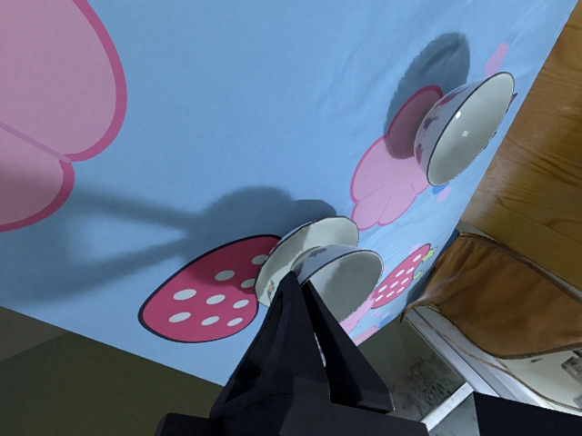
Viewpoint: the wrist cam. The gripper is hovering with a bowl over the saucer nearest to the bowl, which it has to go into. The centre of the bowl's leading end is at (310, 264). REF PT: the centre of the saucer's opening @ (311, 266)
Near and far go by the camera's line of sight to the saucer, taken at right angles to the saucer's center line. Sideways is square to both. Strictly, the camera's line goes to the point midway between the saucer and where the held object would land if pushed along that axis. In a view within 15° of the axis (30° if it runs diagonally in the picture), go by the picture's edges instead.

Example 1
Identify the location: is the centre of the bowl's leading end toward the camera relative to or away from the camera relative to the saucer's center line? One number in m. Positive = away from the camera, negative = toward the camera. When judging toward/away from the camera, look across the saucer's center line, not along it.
-0.0164

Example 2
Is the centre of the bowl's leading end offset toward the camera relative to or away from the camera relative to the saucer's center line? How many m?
Toward, 0.0164 m

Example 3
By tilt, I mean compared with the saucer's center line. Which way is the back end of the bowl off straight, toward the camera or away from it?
Toward the camera, by 5°.

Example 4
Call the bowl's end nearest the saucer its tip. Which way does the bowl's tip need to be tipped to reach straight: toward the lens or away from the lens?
Toward the lens, by 5°.
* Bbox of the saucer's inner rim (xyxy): [256, 218, 357, 306]
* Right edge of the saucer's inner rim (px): (357, 230)
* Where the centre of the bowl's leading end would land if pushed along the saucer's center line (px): (306, 259)
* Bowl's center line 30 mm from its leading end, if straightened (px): (331, 291)
